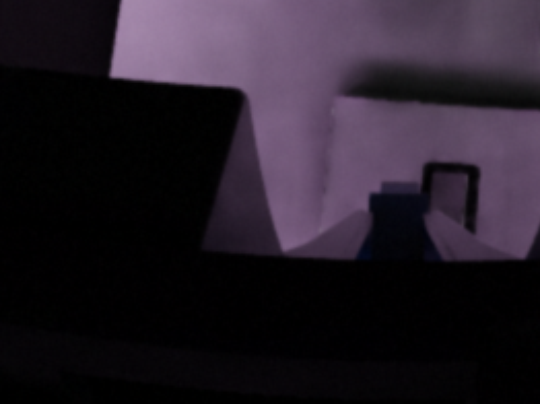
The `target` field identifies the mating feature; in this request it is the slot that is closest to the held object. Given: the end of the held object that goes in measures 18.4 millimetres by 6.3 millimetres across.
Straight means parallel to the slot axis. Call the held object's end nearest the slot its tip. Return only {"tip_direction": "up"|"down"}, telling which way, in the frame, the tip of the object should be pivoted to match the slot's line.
{"tip_direction": "down"}
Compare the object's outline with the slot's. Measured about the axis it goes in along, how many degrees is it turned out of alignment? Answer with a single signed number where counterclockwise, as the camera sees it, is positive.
+4.3 degrees
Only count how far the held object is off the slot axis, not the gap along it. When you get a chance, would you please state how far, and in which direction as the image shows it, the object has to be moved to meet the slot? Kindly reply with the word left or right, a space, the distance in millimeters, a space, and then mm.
right 9.1 mm
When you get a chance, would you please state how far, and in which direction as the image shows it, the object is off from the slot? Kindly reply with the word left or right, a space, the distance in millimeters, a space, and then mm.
left 9.1 mm
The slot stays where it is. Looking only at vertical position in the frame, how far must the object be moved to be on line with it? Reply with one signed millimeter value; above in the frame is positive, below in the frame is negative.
-0.8 mm
